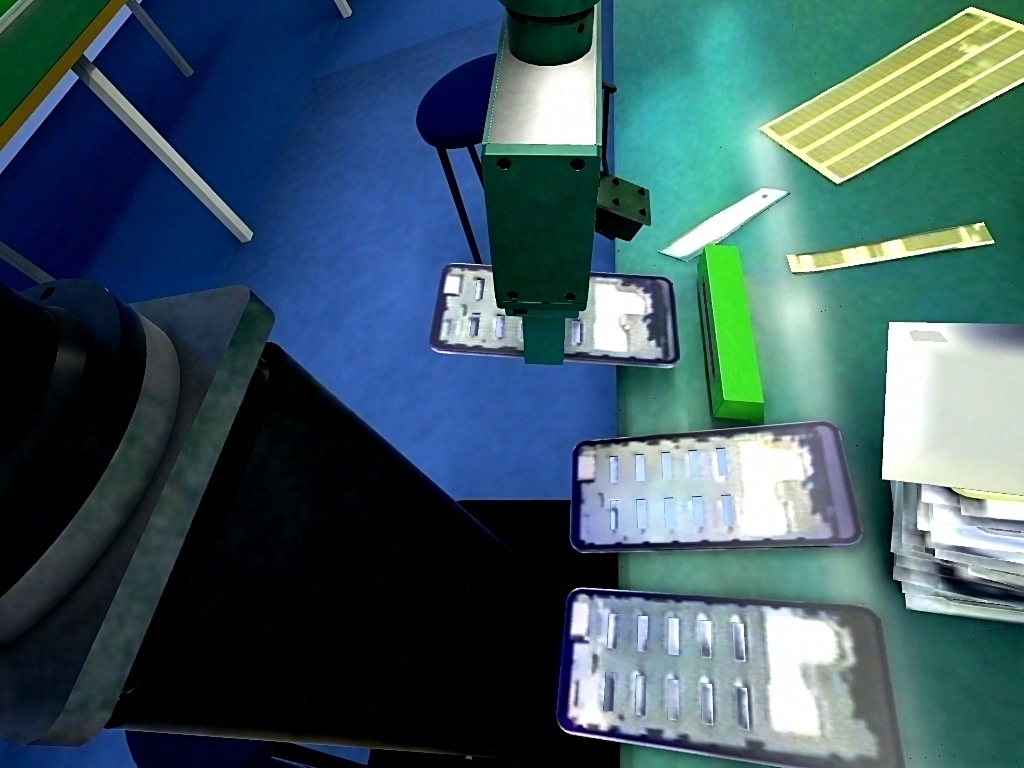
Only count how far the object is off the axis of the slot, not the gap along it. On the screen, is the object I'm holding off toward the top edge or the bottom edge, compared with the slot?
top
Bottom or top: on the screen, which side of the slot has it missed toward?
top
